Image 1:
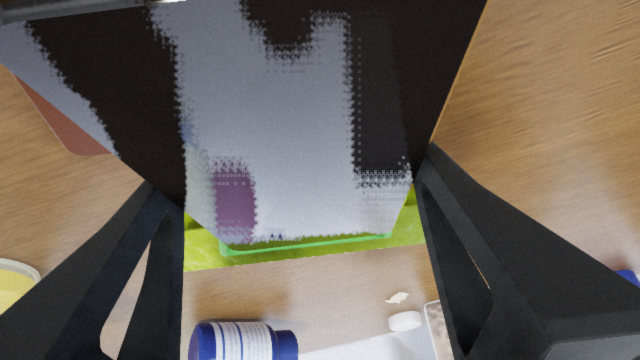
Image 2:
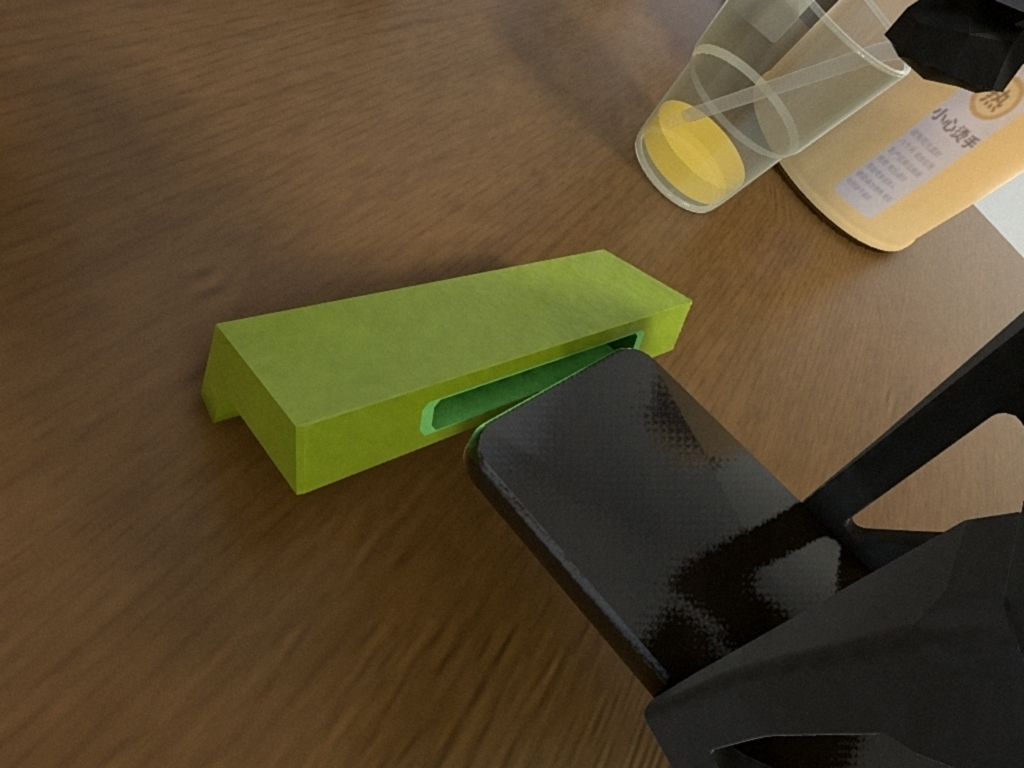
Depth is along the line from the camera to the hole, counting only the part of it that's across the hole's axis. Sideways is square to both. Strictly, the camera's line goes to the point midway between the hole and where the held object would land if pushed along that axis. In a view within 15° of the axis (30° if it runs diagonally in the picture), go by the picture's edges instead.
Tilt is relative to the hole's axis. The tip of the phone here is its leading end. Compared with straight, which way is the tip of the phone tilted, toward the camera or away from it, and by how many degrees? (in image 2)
Toward the camera, 16°

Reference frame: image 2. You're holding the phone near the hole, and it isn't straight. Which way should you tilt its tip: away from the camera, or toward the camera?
away

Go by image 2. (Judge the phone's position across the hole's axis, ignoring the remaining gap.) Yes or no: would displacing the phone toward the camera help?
No

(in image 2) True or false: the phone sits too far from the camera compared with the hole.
False

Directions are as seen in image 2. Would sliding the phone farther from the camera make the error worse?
No

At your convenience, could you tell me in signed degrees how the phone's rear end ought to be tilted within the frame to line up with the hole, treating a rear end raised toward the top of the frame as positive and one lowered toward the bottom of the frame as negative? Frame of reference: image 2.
+8°

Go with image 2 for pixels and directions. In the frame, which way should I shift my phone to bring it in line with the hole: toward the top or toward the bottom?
top

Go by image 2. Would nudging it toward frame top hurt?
No
